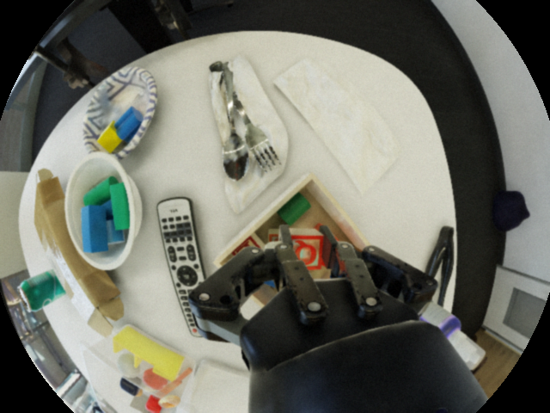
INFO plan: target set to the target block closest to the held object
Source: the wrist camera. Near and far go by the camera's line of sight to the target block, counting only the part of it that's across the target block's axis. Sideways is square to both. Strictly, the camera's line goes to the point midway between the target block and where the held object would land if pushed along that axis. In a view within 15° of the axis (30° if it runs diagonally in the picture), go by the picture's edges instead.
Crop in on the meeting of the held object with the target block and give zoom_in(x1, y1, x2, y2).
zoom_in(230, 190, 330, 290)
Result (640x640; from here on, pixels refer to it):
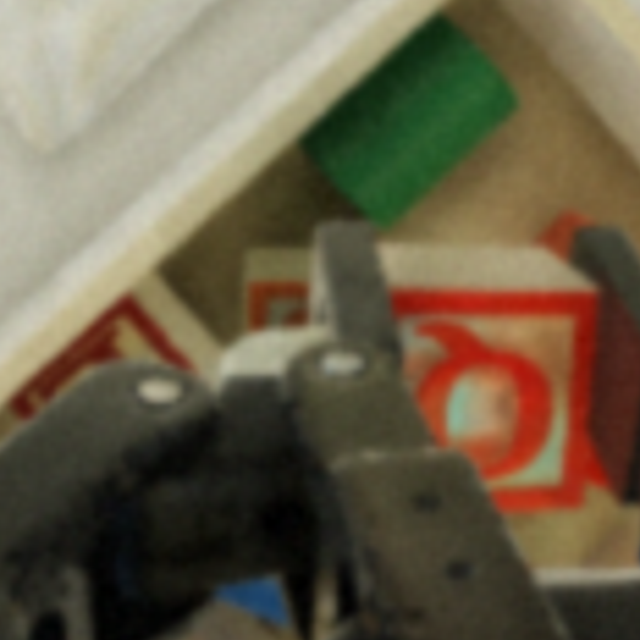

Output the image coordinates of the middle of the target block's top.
[330, 362]

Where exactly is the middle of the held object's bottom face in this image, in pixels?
[442, 344]

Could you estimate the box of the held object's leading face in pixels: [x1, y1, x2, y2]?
[337, 241, 547, 440]

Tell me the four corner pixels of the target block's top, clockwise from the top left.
[247, 278], [419, 280], [411, 443], [243, 442]

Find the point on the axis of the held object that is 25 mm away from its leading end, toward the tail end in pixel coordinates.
[475, 393]

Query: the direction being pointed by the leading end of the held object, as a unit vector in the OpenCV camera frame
[-0.05, -0.07, 1.00]

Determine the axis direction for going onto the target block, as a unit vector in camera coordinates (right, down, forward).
[-0.05, -0.07, 1.00]

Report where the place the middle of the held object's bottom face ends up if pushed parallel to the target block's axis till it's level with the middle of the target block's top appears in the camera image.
[408, 293]

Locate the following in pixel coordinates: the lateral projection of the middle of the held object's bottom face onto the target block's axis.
[350, 425]

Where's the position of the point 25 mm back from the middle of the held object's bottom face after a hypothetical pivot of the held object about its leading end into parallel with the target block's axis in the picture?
[475, 393]

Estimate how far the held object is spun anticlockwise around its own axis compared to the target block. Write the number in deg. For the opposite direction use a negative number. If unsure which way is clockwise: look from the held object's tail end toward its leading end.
-0.4

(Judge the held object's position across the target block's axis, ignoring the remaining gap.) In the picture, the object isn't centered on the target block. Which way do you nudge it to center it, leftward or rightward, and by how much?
Leftward, 17.5 mm

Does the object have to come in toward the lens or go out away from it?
out

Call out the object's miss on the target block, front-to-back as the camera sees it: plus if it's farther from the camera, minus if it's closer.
-5.3 mm
